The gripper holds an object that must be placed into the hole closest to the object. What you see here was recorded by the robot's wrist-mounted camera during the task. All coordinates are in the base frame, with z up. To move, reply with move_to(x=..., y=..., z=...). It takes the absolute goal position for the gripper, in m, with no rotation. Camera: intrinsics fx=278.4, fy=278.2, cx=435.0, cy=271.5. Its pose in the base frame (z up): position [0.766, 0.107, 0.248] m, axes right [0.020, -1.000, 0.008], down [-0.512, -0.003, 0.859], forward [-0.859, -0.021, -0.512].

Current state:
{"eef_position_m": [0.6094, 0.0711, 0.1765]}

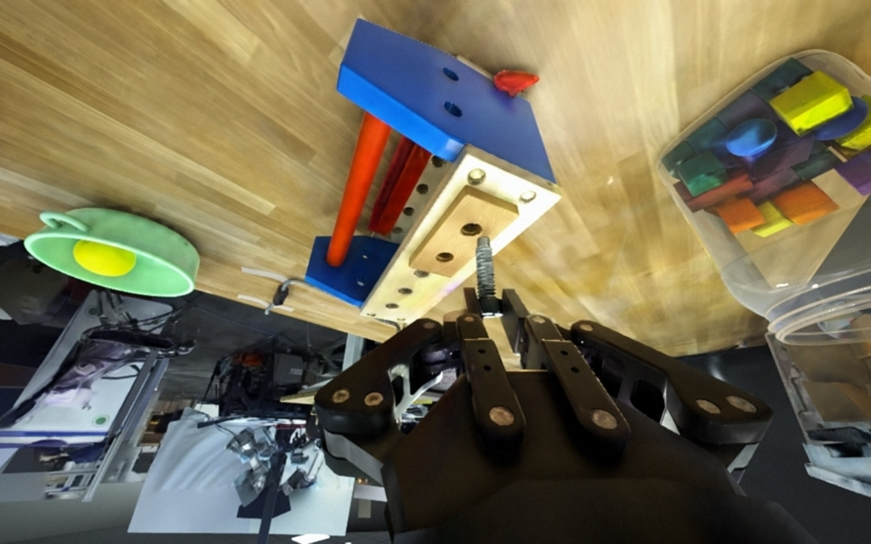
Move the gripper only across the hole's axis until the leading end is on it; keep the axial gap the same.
move_to(x=0.6122, y=0.0790, z=0.1765)
